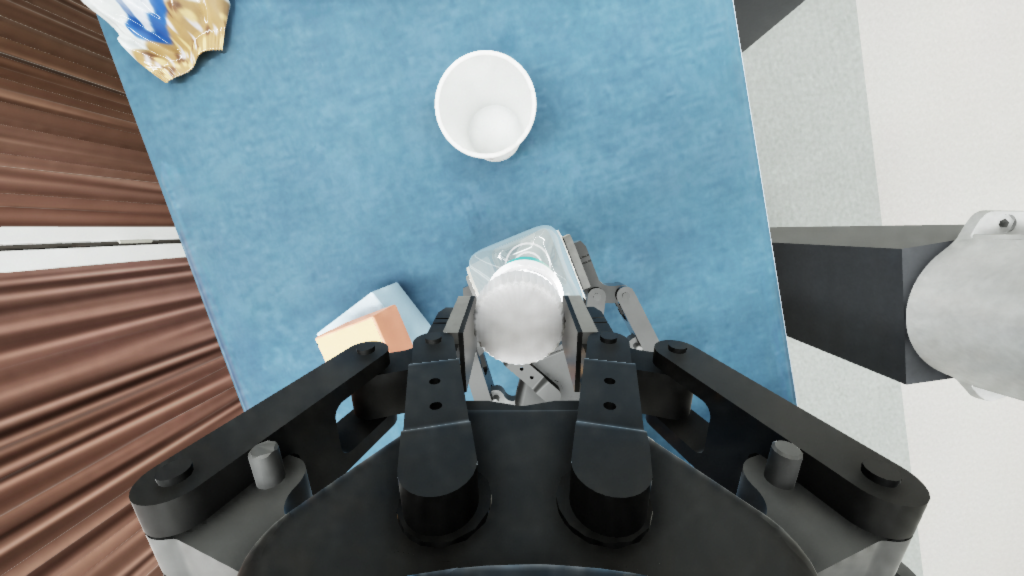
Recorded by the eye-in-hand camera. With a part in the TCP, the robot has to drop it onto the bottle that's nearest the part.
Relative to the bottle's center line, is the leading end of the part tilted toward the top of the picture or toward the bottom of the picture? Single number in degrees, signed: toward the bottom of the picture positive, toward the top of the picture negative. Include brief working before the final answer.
Leading end at (518, 311)
10 mm back along its center line: (519, 321)
If it were straight, that would be at (518, 316)
The difference has a component of 5.0 px toward the bottom of the picture
At about 2.47 px/mm, that's 5.0 / 2.47 = 2.0 mm
Its rear end leans asin(2.0 / 10) = 12° that way, so its leading end points toward the top of the picture
Answer: -12
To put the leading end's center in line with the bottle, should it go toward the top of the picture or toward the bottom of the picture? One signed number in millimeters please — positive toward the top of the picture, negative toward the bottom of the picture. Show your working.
Leading end at (518, 311), bottle at (523, 304)
Gap along the axis ≈ 6.6 mm
Pushed straight on, it lands at (519, 308)
Its miss has a component of 3.6 px toward the bottom of the picture
Scale that way ≈ 2.25 px/mm
Offset = 3.6 / 2.25 = 1.6 mm
Answer: 1.6
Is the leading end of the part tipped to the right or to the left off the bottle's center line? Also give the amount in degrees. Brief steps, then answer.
Leading end at (518, 311)
10 mm back along its center line: (519, 321)
If it were straight, that would be at (518, 316)
The difference has a component of 0.6 px to the right
At about 2.53 px/mm, that's 0.6 / 2.53 = 0.2 mm
Its rear end leans asin(0.2 / 10) = 1° that way, so its leading end points to the left
Answer: left, 1 degree
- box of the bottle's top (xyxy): [489, 270, 558, 337]
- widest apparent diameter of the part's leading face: 88 px
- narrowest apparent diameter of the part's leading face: 80 px
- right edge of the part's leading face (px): (563, 311)
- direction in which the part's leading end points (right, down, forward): [0.02, -0.35, 0.94]
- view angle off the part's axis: 24 degrees
